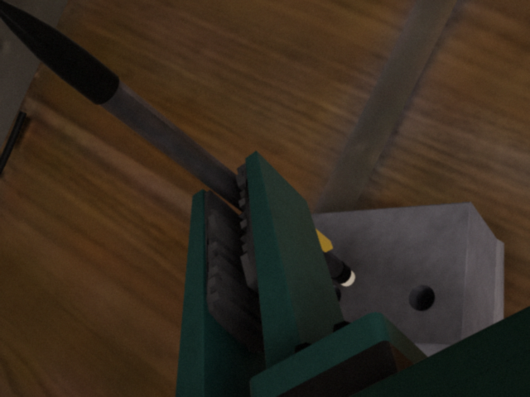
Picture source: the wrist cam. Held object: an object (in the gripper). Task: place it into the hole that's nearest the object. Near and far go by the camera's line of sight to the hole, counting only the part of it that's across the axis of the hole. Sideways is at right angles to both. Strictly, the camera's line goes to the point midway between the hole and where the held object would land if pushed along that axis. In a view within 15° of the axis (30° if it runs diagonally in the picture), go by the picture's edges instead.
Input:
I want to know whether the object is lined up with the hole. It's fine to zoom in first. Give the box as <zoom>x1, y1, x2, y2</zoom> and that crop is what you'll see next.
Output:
<zoom>290, 220, 400, 330</zoom>
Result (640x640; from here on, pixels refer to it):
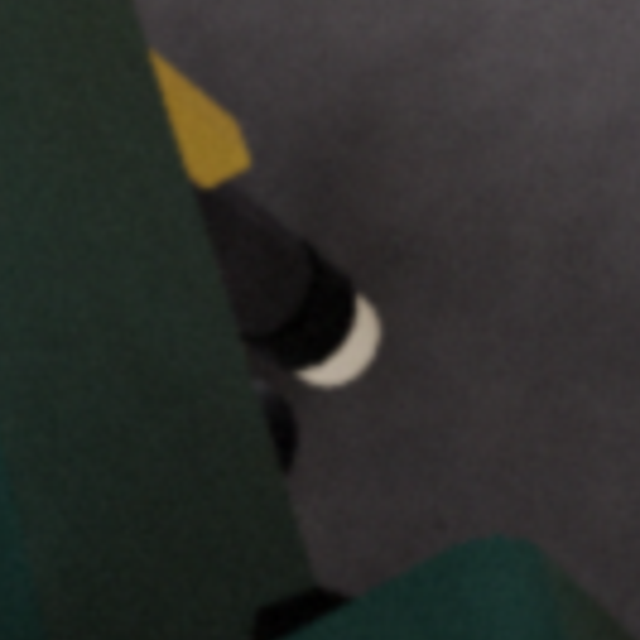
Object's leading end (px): [339, 343]
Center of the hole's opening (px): [232, 446]
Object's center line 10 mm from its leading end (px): [265, 285]
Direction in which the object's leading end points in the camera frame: [0.55, 0.45, 0.71]
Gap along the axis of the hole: 1 mm
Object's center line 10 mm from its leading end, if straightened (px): [266, 288]
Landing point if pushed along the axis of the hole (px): [345, 348]
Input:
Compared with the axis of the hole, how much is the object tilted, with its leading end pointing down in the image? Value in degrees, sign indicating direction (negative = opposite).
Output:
+1
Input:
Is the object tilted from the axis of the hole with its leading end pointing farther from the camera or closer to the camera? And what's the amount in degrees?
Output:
Closer, 1°
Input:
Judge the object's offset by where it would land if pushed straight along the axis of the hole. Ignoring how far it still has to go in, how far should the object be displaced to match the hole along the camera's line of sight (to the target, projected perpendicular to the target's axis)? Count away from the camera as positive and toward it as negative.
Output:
+3 mm
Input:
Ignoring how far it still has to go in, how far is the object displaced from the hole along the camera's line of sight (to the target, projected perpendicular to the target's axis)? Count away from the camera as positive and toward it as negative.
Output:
-3 mm
